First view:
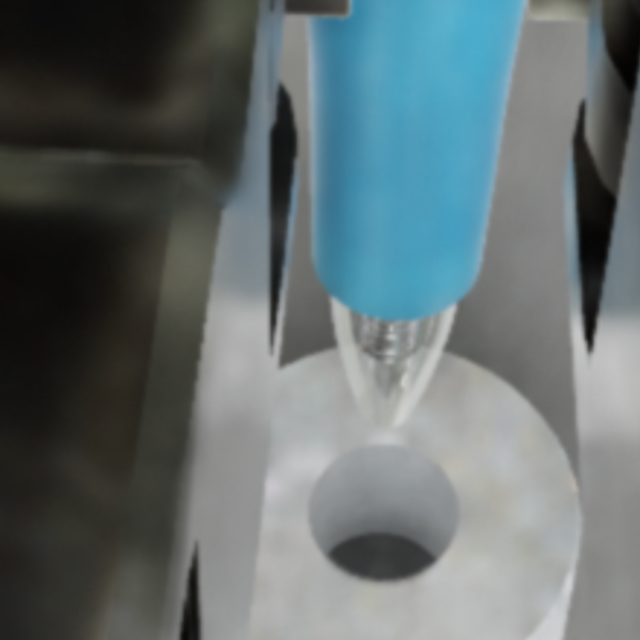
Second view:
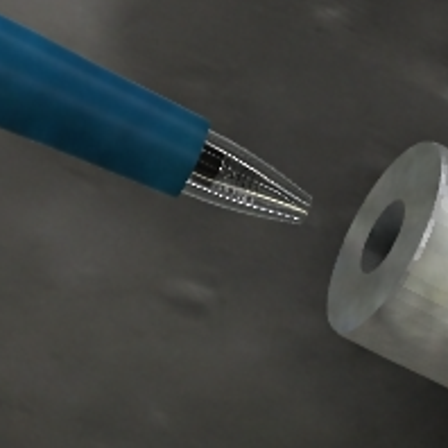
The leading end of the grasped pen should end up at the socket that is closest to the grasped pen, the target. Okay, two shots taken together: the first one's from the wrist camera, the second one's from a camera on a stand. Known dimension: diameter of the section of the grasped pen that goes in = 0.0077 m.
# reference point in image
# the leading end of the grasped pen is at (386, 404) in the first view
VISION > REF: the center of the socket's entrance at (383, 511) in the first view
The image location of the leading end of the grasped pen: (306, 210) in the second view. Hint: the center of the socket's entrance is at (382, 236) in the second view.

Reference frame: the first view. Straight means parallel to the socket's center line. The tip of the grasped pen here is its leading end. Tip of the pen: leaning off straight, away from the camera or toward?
Toward

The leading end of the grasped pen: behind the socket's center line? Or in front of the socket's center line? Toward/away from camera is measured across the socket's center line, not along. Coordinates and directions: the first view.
Behind

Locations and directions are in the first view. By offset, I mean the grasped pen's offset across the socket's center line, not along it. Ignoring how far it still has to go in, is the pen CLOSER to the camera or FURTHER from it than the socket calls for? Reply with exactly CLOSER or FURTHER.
FURTHER

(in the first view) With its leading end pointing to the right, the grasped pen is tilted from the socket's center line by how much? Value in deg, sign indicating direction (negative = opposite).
-1
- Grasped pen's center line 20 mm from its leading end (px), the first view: (401, 192)
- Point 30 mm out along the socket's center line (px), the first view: (399, 254)
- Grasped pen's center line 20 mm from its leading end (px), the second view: (148, 139)
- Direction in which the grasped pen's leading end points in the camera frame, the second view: [0.88, 0.38, 0.30]
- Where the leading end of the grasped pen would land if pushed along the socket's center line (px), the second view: (371, 244)
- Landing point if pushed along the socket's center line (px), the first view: (382, 475)

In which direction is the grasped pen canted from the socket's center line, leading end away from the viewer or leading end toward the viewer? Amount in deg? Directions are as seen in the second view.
6 degrees toward

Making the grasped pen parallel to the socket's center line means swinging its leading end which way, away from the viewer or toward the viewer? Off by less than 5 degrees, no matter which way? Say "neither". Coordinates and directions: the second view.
Away
